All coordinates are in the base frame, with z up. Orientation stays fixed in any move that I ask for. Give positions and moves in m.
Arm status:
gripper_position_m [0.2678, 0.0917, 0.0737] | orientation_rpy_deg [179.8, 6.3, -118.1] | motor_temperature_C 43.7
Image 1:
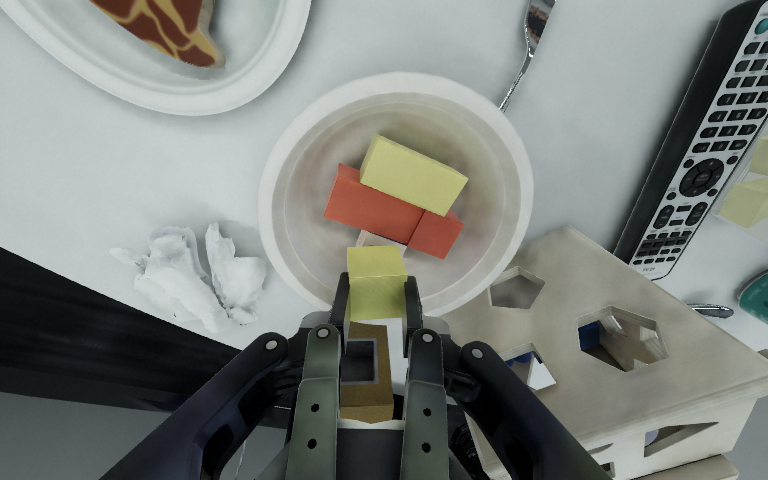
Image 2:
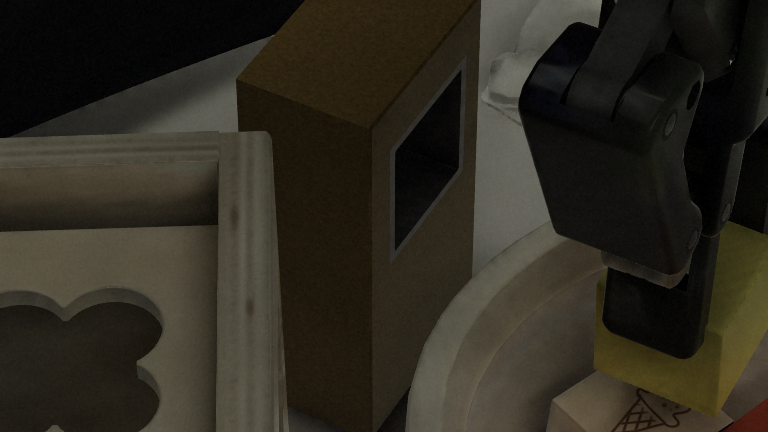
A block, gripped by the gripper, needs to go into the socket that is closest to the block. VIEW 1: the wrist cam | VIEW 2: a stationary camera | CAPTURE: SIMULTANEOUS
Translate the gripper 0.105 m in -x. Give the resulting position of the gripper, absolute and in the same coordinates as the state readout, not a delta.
[0.1628, 0.0917, 0.0737]
